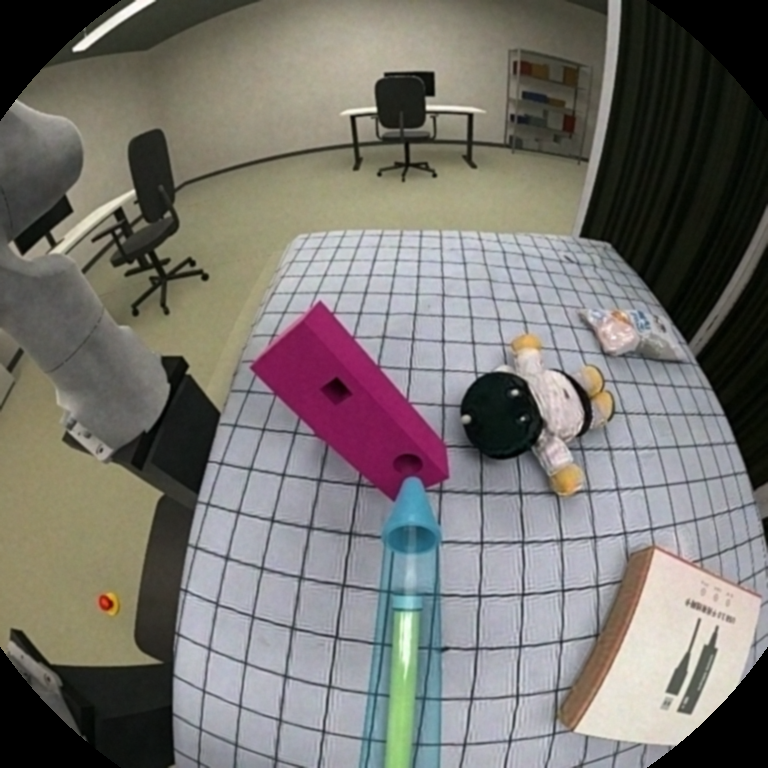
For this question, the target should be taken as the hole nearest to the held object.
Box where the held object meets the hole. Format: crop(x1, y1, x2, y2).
crop(310, 420, 490, 600)
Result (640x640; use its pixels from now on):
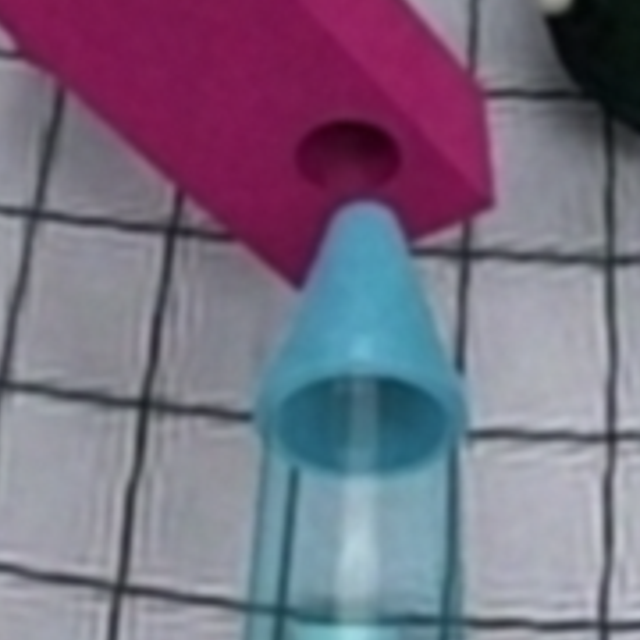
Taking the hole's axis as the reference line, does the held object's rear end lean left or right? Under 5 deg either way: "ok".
ok
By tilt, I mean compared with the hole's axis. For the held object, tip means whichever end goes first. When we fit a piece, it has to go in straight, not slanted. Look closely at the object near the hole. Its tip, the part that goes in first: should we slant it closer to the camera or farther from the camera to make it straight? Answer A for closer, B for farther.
A
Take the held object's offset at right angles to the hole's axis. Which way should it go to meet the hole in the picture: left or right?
Left
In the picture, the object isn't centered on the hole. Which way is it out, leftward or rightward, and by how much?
Rightward, 3.3 mm
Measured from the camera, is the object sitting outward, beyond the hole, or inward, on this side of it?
Inward
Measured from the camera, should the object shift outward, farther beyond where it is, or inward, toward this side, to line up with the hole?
Outward
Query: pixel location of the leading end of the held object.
[364, 221]
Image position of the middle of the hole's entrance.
[348, 158]
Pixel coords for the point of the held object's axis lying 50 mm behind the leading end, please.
[359, 447]
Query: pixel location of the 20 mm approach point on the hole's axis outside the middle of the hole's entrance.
[345, 236]
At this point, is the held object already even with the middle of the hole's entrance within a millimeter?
no
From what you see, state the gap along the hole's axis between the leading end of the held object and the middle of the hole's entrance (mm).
19.4 mm
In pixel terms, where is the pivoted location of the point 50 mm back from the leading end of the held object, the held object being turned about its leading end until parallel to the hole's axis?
[358, 462]
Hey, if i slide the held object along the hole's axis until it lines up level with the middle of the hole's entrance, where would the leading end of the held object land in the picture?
[365, 146]
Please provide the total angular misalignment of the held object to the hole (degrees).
5.1 deg
